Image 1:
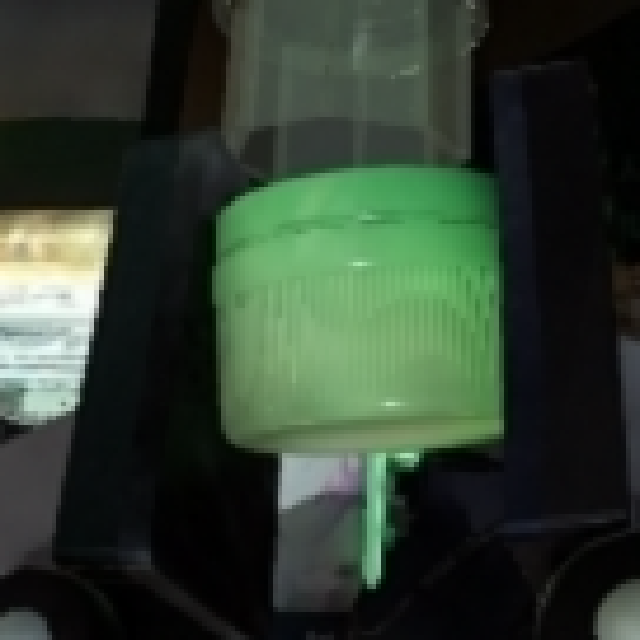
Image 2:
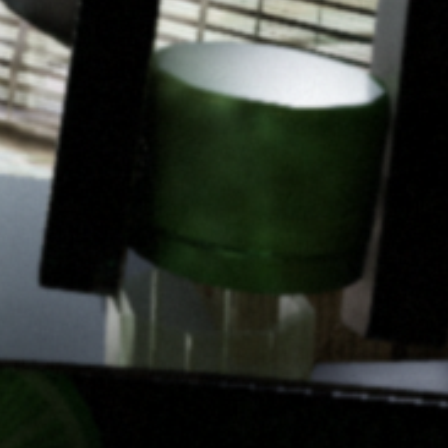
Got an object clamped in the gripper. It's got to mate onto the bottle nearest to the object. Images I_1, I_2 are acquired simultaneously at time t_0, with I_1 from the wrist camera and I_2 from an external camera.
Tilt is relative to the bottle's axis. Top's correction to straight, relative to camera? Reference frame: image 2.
2.3° away from the camera.

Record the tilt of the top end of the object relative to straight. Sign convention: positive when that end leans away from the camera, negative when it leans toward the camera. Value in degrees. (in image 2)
-2.3°

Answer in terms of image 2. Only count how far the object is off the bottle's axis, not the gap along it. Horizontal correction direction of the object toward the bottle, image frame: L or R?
L

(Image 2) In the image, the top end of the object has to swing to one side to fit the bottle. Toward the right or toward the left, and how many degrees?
Toward the left, 5.3°

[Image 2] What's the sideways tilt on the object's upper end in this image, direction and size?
Right, 5.3°

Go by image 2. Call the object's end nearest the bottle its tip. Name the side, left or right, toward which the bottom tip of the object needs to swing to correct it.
right
